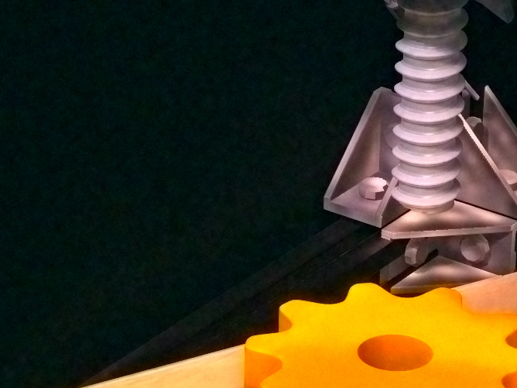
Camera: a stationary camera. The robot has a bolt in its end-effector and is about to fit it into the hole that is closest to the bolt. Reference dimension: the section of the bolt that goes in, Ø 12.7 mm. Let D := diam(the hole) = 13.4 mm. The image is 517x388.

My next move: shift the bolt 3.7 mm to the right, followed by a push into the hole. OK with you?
Not yet. That move goes the wrong way. Shift the bolt 3.7 mm to the left. Then push it straight in.
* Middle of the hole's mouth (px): (395, 352)
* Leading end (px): (422, 201)
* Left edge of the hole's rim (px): (357, 350)
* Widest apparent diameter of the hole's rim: 75 px
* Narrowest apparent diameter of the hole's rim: 37 px
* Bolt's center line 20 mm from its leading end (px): (426, 97)
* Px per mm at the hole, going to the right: 5.6
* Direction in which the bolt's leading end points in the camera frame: [-0.04, 0.86, 0.51]
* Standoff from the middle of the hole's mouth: 30.5 mm
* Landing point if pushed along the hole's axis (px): (415, 354)
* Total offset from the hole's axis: 3.8 mm
